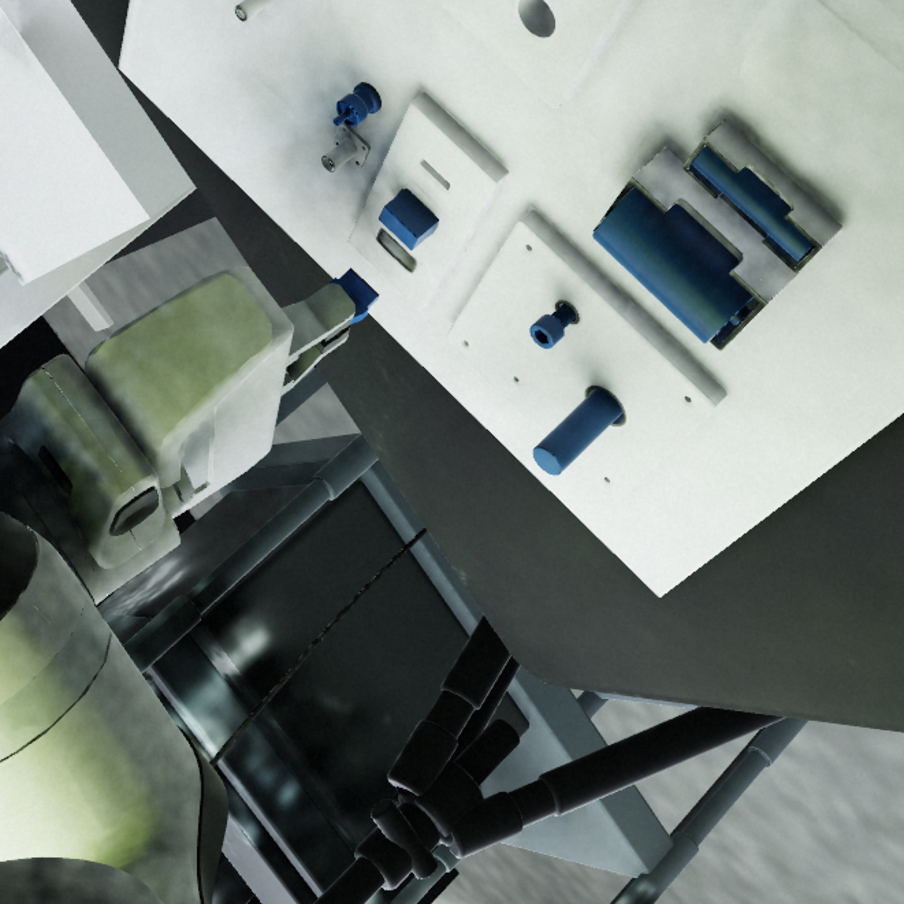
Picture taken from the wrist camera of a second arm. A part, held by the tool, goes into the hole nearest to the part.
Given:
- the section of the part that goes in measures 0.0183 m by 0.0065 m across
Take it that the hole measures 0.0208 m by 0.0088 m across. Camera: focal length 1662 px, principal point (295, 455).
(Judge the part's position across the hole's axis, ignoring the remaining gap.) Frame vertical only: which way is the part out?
Toward the bottom
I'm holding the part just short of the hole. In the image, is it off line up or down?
down
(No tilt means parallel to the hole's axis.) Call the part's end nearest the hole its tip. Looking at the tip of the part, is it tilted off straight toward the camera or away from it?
Toward
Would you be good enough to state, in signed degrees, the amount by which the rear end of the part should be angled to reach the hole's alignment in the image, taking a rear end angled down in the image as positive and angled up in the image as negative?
-3°
